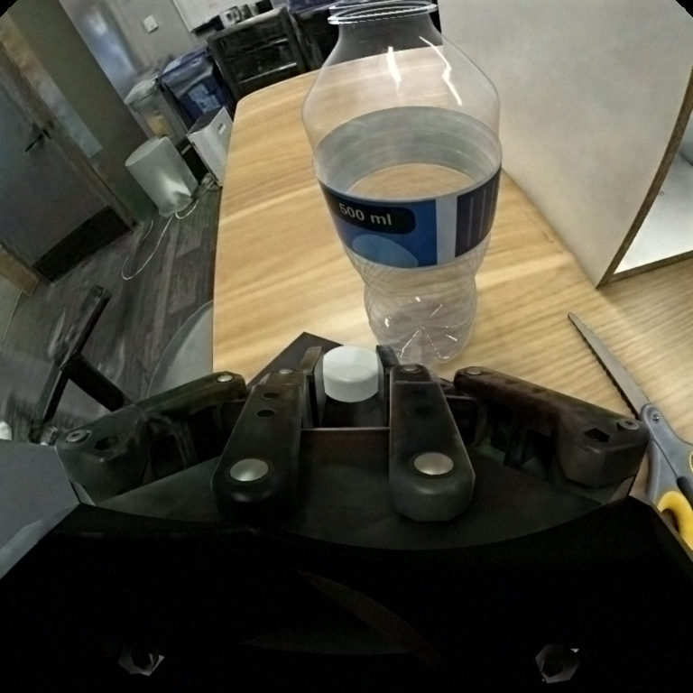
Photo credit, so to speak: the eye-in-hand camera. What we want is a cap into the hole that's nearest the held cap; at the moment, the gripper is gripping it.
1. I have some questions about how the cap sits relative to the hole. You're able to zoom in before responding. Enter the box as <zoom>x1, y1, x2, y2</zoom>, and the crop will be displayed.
<zoom>290, 330, 420, 460</zoom>
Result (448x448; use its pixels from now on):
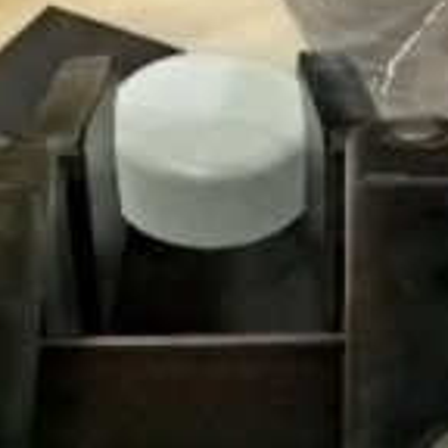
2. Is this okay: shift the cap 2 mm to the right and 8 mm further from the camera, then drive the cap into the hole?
No. Tilt the cap's tail end 10 degrees to the right, pivoting on its leading end. Then make that move, and push it straight in.
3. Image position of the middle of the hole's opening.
[221, 223]
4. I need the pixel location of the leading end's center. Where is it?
[213, 177]
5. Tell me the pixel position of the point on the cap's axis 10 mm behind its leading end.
[210, 113]
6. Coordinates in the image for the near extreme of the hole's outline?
[209, 289]
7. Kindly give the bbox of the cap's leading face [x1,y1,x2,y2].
[110, 117, 314, 247]
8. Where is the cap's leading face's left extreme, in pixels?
[112, 172]
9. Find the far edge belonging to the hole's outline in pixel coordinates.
[231, 164]
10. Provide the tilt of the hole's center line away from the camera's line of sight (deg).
48 degrees
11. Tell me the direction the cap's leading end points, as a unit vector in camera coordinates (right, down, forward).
[0.04, 0.83, 0.55]
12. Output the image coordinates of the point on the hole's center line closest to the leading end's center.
[237, 140]
